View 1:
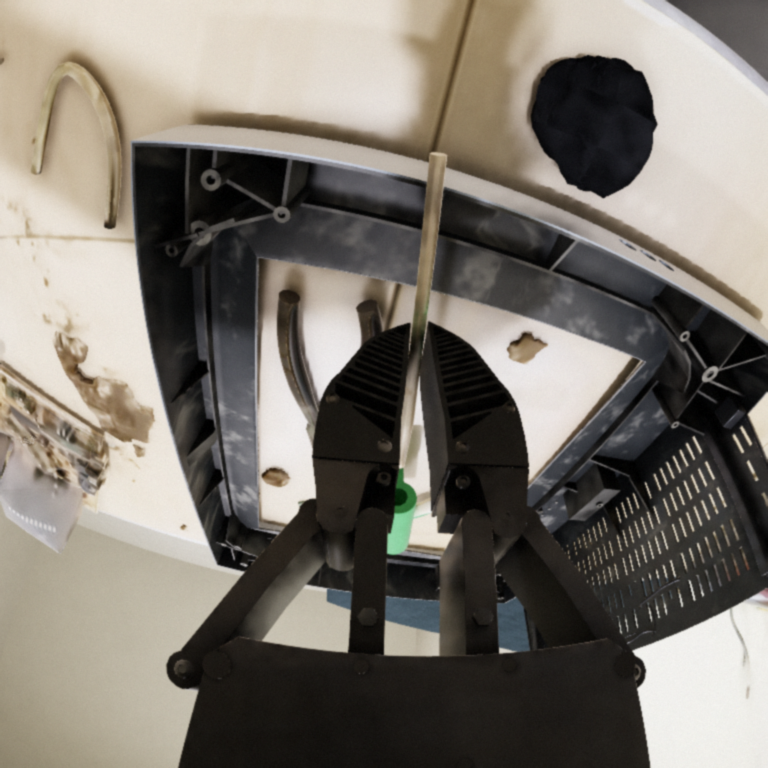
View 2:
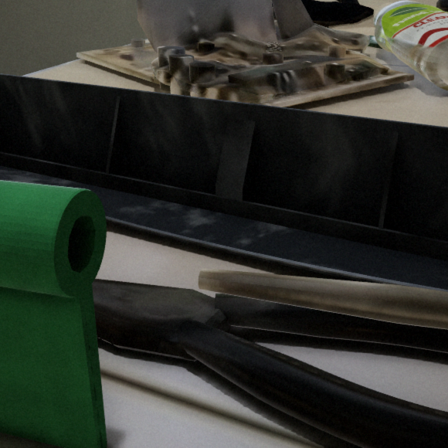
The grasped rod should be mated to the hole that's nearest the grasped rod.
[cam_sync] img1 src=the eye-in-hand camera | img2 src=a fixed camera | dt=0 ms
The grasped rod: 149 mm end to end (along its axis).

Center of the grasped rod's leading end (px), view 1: [400, 465]
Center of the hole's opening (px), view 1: [397, 496]
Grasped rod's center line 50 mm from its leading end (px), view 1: [409, 399]
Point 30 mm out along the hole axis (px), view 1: [400, 466]
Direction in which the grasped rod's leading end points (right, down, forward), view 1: [-0.04, 0.71, 0.70]
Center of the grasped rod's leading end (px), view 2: [201, 278]
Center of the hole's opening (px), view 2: [82, 243]
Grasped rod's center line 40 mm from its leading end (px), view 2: [418, 306]
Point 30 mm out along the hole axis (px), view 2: [223, 261]
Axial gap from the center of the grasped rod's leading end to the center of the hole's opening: 25.7 mm
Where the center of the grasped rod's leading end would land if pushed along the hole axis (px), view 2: [83, 262]
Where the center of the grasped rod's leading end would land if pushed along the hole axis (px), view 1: [398, 490]
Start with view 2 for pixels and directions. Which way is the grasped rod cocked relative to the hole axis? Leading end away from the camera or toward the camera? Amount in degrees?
Away, 2°
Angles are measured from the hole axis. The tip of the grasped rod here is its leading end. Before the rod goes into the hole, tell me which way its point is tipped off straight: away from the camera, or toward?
Away
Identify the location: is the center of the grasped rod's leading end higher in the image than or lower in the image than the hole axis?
Lower
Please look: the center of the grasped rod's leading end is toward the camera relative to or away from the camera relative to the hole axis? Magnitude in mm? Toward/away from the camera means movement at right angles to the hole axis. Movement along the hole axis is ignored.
Away, 1.9 mm
